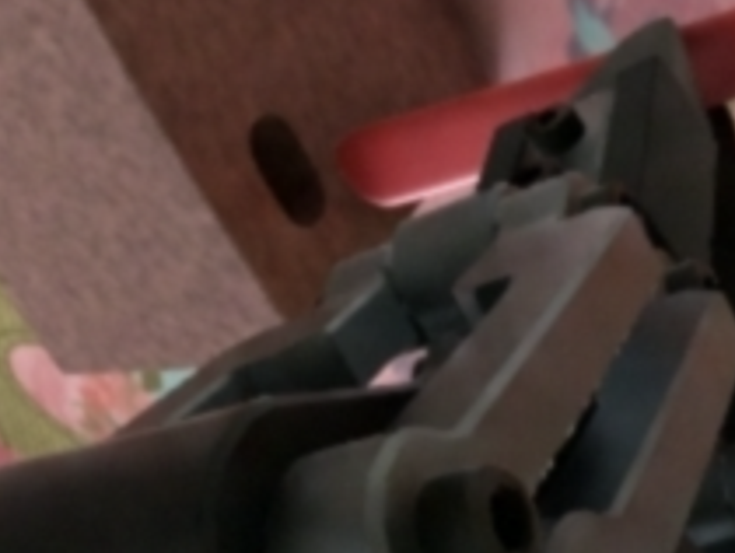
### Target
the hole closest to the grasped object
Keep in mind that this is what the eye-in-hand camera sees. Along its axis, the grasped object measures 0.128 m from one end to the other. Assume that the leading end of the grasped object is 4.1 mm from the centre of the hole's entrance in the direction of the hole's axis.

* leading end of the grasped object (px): (347, 175)
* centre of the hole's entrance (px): (288, 170)
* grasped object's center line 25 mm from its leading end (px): (463, 141)
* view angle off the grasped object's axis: 46 deg
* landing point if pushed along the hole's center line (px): (328, 179)
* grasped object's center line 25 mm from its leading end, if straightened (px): (474, 146)
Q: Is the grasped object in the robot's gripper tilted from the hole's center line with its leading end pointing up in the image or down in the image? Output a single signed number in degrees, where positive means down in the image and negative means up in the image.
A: 3
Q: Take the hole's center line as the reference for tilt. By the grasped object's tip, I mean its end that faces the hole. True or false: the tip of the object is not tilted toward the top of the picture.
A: True
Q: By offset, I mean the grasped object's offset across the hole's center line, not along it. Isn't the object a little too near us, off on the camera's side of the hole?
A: No
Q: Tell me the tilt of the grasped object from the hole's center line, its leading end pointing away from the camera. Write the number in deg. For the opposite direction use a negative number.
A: 5
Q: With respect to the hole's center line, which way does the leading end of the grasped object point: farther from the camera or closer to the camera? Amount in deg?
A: 5 deg farther
